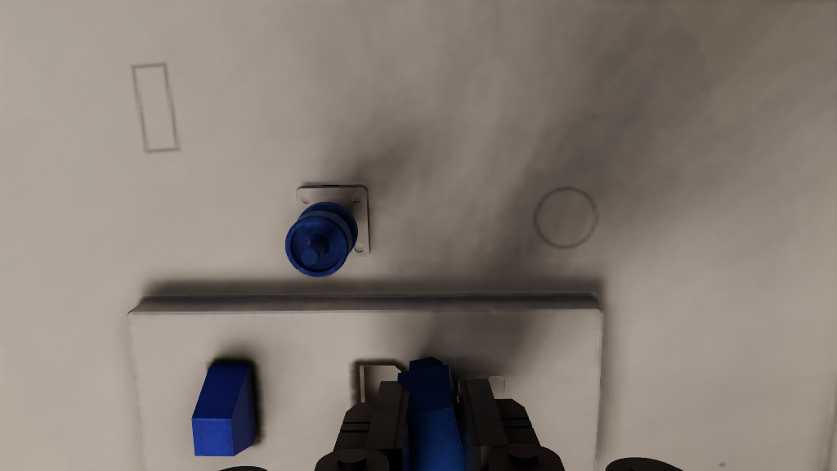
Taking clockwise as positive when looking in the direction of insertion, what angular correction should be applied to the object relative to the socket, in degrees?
12°
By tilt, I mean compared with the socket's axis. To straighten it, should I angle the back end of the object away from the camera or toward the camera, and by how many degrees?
Toward the camera, 6 degrees
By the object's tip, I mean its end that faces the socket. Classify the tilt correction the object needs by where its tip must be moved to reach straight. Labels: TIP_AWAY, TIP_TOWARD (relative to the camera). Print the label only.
TIP_AWAY
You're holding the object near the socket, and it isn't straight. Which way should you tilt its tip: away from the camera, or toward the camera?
away
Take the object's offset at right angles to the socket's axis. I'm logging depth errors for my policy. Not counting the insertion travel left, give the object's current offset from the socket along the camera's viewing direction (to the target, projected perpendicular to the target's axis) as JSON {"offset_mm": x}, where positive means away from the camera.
{"offset_mm": -5.9}
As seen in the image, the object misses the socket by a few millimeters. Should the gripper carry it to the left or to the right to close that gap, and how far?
To the left, 12.0 mm
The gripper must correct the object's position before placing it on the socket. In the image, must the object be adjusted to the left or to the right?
To the left
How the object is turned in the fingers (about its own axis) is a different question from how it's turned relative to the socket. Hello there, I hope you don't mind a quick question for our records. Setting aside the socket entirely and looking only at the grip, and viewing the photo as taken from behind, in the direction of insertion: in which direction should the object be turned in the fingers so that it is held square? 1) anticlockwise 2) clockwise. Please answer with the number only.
2
